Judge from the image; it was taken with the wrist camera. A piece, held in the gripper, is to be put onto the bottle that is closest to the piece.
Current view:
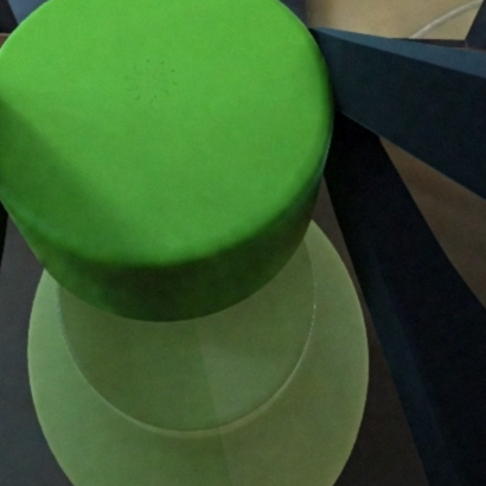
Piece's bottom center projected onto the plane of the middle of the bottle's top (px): [168, 187]
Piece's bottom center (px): [163, 160]
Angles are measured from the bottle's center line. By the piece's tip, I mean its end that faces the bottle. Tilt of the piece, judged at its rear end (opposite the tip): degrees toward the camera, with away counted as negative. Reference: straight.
-2.6°
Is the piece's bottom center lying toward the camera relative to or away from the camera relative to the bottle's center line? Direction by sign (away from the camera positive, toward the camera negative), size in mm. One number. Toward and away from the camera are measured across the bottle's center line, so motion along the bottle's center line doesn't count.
14
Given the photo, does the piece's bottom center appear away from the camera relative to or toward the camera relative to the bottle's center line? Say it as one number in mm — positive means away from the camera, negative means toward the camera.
14
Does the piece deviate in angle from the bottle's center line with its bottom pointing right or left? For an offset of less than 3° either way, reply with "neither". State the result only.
neither
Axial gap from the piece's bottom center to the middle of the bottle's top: 10 mm
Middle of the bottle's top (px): [182, 271]
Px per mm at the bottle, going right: 6.3
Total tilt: 2.7°
